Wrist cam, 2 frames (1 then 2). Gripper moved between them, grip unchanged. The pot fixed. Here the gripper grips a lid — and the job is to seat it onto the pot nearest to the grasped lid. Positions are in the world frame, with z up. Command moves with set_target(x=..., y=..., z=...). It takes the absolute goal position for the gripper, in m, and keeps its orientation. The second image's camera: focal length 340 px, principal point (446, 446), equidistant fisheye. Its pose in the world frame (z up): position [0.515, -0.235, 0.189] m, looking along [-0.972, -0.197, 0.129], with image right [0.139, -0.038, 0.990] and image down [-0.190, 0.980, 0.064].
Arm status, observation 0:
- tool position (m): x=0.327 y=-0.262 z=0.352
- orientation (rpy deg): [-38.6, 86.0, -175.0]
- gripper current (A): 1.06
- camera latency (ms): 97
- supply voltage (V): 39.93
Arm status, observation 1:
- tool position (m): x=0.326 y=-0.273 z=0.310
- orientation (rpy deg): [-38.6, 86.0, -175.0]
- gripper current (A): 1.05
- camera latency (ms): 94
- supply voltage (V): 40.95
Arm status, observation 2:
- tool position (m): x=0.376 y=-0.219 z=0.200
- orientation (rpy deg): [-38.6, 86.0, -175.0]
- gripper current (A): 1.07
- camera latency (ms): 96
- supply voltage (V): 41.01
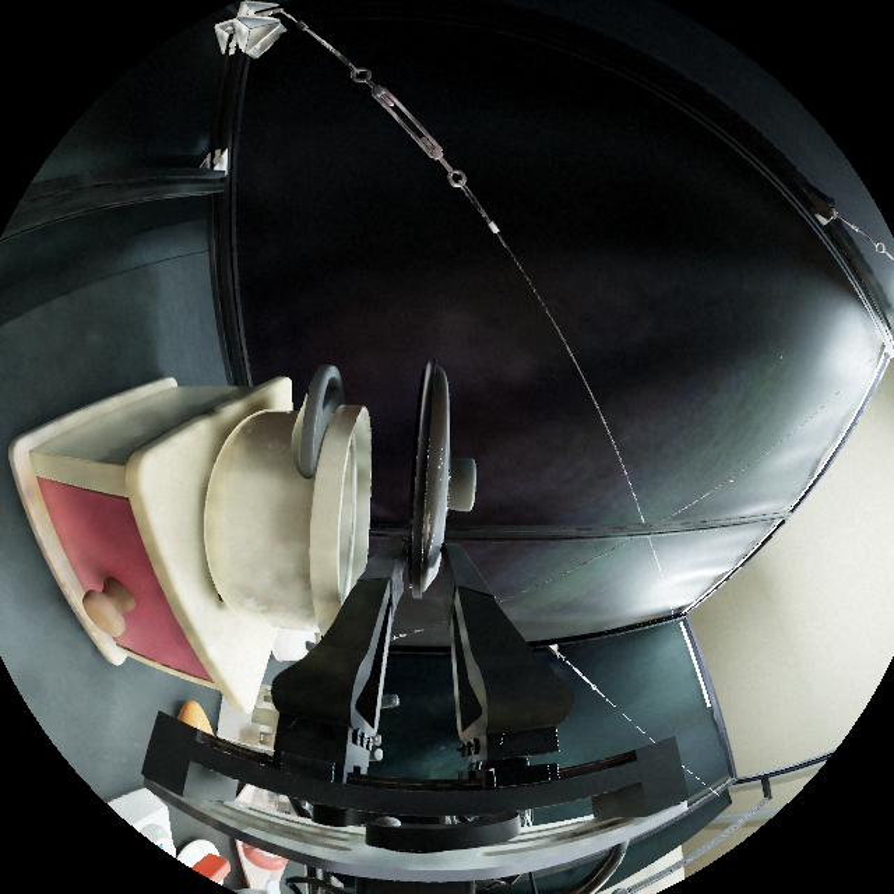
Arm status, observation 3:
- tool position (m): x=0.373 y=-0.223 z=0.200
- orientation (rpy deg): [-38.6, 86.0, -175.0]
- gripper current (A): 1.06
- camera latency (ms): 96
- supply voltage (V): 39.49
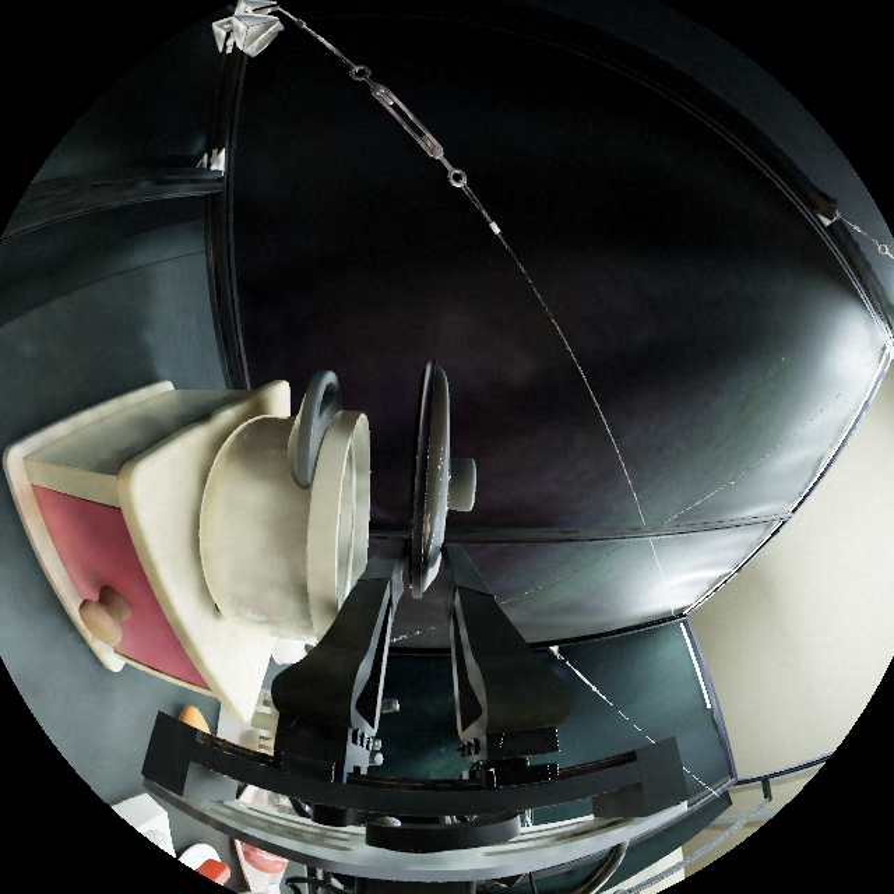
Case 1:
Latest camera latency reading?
96 ms
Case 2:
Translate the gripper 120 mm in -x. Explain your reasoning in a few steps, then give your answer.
Now at x=0.373 y=-0.223 z=0.200
Move by x=-0.120 y=0.000 z=0.000
x: 0.373 - 0.120 = 0.253
y: -0.223 + 0.000 = -0.223
z: 0.200 + 0.000 = 0.200
=> set_target(x=0.253, y=-0.223, z=0.200)
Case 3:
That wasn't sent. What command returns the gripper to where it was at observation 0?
set_target(x=0.327, y=-0.262, z=0.352)
